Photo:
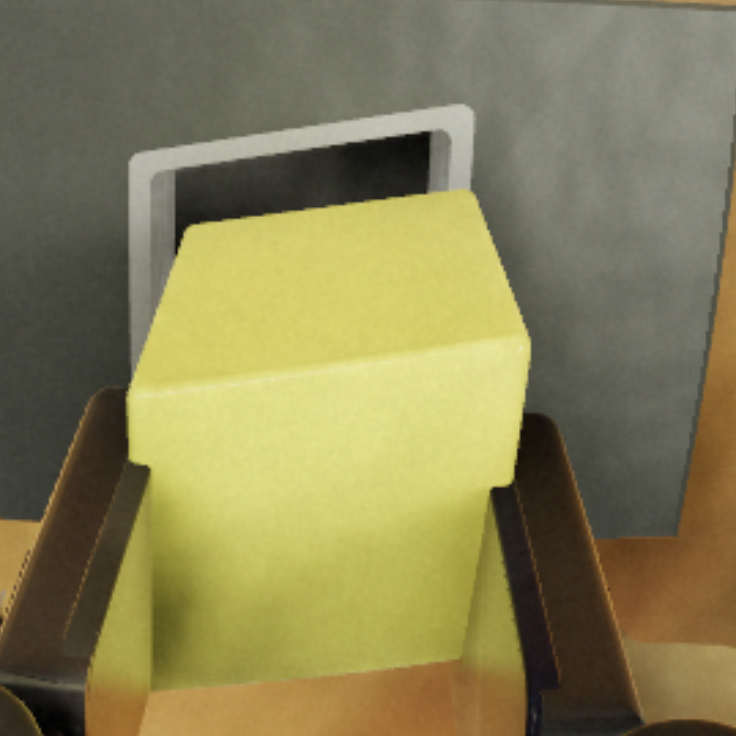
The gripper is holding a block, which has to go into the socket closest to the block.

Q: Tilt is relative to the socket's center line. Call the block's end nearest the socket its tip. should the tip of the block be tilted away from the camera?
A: yes
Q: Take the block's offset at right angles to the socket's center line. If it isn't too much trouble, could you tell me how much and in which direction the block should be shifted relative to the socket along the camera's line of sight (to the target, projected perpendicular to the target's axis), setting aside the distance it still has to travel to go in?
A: 3 mm toward the camera
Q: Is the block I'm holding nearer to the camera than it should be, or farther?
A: It's farther than it should be.
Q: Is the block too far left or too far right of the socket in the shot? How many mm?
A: Right, 3 mm
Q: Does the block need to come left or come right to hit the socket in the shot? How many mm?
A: Left, 3 mm
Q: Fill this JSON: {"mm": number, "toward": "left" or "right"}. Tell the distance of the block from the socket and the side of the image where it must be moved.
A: {"mm": 3, "toward": "left"}
